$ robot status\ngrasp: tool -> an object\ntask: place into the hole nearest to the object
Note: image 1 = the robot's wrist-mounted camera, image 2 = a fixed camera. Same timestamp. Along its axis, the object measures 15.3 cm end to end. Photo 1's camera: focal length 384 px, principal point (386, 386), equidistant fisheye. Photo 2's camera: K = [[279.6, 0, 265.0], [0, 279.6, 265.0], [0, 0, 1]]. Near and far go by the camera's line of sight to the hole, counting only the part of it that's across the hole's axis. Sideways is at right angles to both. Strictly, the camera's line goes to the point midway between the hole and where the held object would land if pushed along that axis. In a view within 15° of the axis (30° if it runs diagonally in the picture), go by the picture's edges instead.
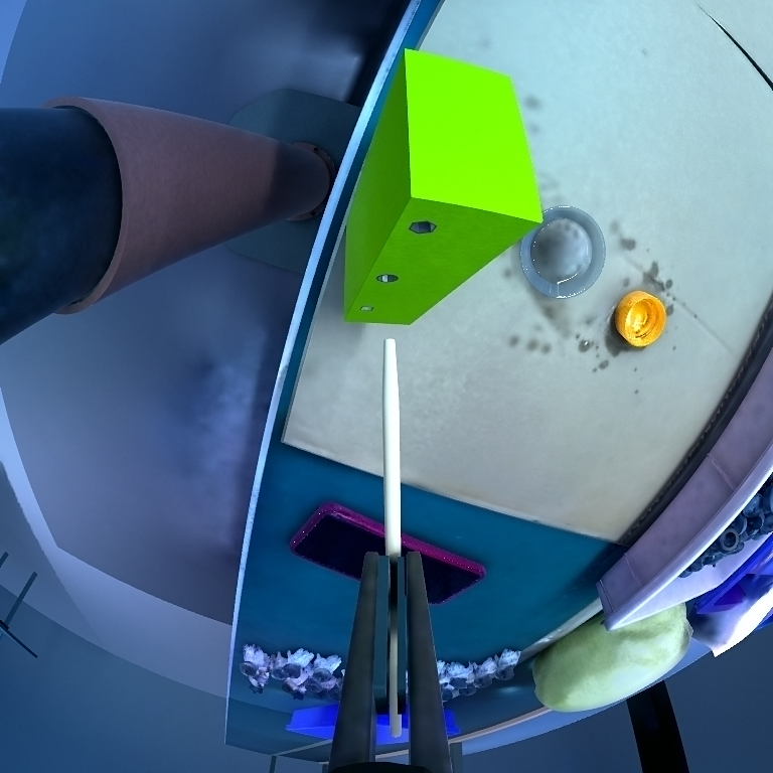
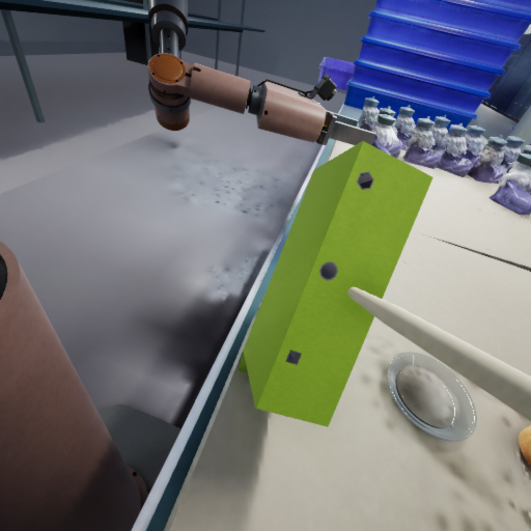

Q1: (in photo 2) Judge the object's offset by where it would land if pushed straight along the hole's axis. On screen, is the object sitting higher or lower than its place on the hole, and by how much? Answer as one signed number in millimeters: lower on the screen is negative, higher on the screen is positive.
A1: -3.0 mm
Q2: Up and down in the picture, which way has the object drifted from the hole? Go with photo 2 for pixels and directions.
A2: Down
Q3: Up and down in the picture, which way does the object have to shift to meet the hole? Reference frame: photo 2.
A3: Up
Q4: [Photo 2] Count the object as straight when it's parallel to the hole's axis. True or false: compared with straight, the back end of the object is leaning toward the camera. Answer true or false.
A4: false
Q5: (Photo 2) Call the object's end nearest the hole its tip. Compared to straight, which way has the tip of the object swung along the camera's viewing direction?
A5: Toward the camera
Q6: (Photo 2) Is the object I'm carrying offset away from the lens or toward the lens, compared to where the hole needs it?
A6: It's offset away from the lens.
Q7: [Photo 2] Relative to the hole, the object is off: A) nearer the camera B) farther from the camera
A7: B
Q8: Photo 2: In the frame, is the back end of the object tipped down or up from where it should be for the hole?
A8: down
